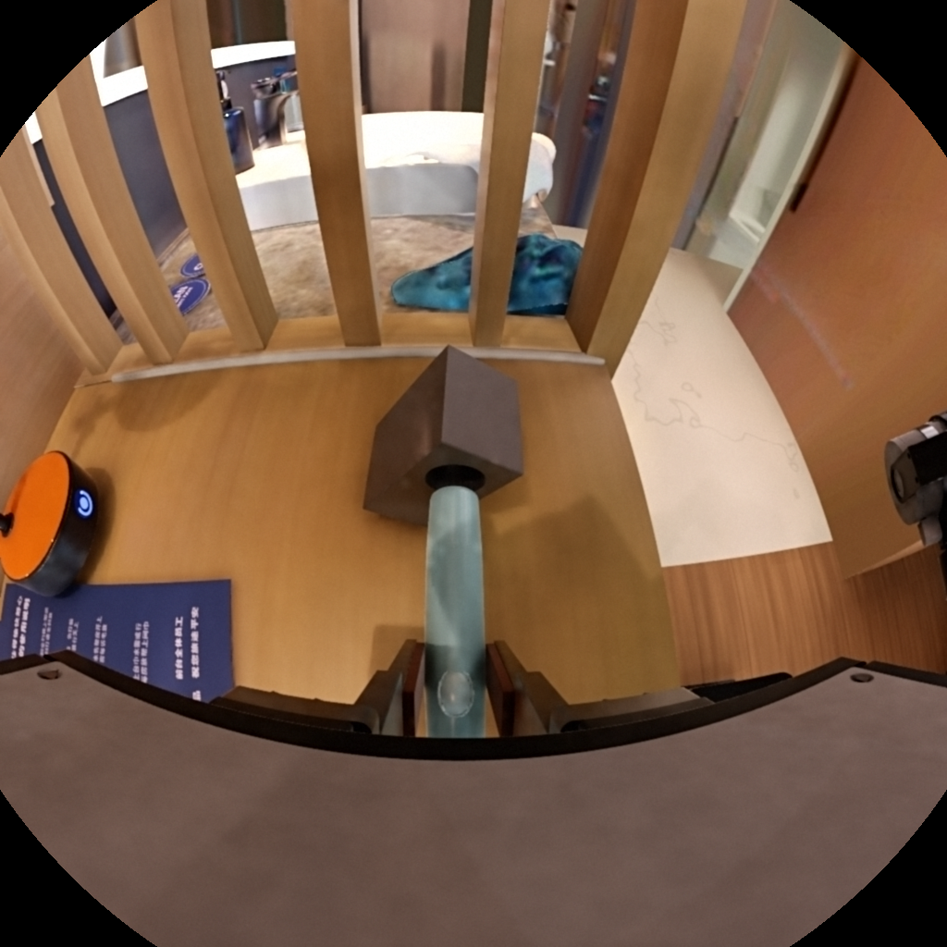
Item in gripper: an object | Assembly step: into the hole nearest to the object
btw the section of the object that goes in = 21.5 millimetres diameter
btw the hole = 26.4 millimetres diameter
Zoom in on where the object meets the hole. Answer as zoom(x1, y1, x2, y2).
zoom(320, 390, 610, 680)
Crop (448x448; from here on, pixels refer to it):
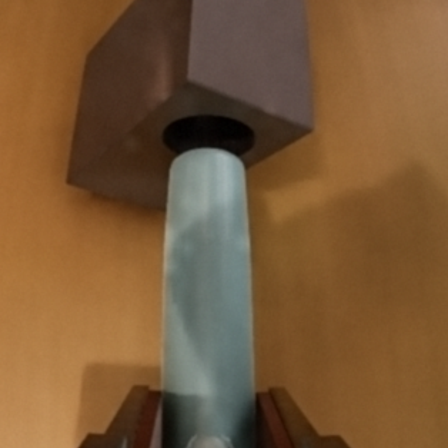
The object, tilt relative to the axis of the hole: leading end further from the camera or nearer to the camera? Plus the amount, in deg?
0°
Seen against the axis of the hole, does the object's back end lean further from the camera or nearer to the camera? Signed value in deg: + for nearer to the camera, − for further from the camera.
0
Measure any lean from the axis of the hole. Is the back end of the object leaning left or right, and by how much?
Right, 2°
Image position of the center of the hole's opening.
(208, 139)
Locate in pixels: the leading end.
(207, 161)
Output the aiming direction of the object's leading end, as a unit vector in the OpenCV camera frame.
[-0.02, -0.87, 0.49]
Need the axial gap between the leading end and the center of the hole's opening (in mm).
8 mm
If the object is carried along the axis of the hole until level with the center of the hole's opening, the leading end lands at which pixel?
(208, 133)
